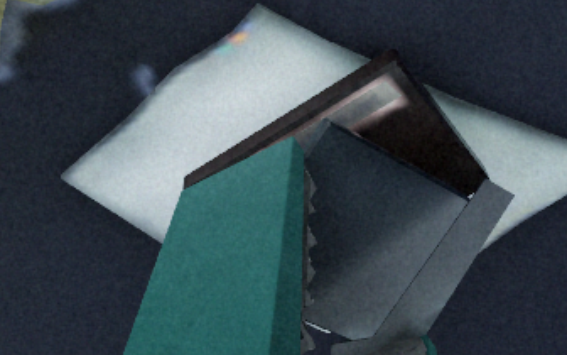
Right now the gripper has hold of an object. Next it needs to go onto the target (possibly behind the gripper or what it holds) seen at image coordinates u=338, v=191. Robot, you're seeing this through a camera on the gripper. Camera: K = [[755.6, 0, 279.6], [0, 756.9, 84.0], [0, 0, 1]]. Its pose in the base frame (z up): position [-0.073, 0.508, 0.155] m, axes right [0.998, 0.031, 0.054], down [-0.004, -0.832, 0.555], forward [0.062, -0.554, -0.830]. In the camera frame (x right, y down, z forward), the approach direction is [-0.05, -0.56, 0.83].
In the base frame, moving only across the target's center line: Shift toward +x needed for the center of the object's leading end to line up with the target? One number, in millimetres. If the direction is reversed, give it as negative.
0
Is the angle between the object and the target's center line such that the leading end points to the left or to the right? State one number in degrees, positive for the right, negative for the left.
-11
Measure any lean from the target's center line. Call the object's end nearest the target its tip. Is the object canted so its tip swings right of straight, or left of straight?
Left
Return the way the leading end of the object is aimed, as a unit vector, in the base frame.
[-0.14, -0.25, -0.96]
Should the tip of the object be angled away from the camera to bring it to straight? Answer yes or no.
no
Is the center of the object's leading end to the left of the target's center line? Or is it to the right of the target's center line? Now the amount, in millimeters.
0 mm
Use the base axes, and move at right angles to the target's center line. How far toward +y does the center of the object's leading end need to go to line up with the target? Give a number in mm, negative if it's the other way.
-1
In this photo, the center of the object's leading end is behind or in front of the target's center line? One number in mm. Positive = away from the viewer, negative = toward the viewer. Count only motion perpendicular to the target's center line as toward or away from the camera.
-1
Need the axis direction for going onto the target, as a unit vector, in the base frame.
[0.00, 0.00, -1.00]
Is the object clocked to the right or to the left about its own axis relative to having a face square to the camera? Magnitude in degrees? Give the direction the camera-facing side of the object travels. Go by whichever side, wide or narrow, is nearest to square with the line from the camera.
Left, 30 degrees
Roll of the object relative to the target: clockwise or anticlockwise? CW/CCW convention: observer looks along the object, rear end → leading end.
Anticlockwise
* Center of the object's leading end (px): (344, 234)
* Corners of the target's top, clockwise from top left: (178, 196), (398, 60), (494, 186), (289, 295)
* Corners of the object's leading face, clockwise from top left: (324, 114), (467, 194), (362, 340), (217, 276)
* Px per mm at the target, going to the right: 4.7
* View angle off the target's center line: 42 degrees
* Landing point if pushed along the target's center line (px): (336, 189)
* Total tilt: 17 degrees
